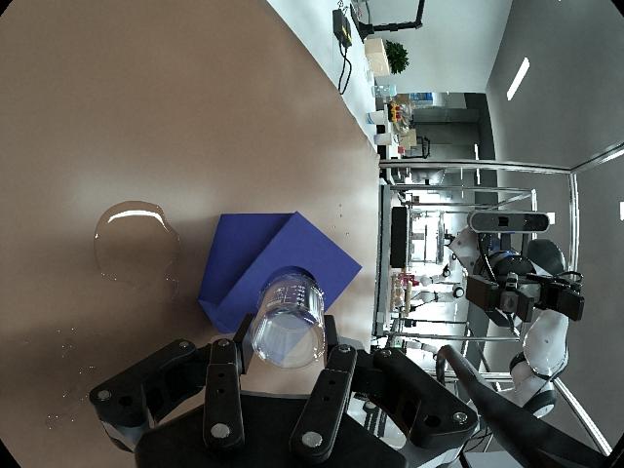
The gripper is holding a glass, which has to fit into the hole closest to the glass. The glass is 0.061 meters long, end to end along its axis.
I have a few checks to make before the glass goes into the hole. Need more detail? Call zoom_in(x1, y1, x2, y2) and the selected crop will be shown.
zoom_in(210, 240, 350, 380)
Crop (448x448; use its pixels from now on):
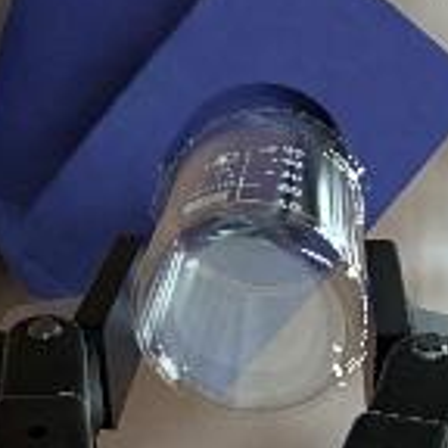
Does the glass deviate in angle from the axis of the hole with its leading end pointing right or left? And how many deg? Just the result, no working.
right, 7 degrees
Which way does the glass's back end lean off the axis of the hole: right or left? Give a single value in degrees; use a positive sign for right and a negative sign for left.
-7
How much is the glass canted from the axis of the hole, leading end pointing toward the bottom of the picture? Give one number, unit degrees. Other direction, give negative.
-6
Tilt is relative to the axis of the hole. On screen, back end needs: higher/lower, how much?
Higher, 6°
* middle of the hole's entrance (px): (253, 169)
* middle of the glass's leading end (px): (259, 202)
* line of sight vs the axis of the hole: 14 degrees
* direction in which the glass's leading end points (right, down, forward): [-0.01, -0.12, 0.99]
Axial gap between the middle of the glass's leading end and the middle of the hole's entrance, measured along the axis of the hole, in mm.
Can't tell exactly when looking along the axis: roughly 12 to 37 mm. A look from the side would settle it.
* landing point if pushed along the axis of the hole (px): (253, 169)
